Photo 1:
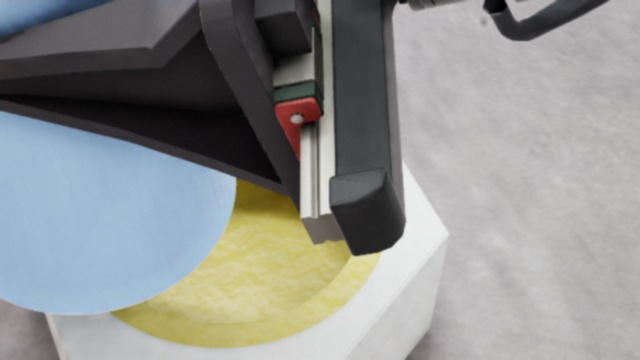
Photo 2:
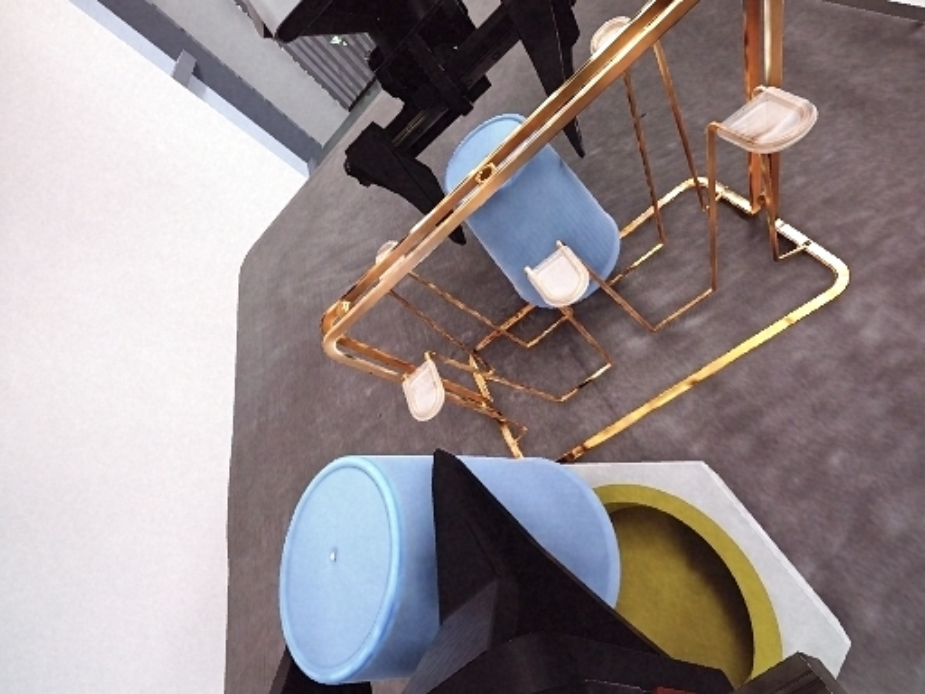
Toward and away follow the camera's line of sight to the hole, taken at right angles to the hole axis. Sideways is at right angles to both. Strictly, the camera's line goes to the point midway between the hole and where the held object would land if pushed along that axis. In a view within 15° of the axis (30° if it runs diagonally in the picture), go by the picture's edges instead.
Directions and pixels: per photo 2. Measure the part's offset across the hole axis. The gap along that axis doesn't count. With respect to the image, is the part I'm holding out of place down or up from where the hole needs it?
up
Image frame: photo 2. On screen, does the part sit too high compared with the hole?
Yes
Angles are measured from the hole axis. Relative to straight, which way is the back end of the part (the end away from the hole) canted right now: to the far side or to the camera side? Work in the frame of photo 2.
Far side
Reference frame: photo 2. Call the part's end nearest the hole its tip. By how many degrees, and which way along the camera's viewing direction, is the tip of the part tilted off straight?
3° toward the camera
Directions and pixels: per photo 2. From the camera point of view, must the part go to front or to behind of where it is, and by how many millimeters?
To front, 29.7 mm
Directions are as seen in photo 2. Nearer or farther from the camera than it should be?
farther
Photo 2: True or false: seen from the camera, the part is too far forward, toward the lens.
False
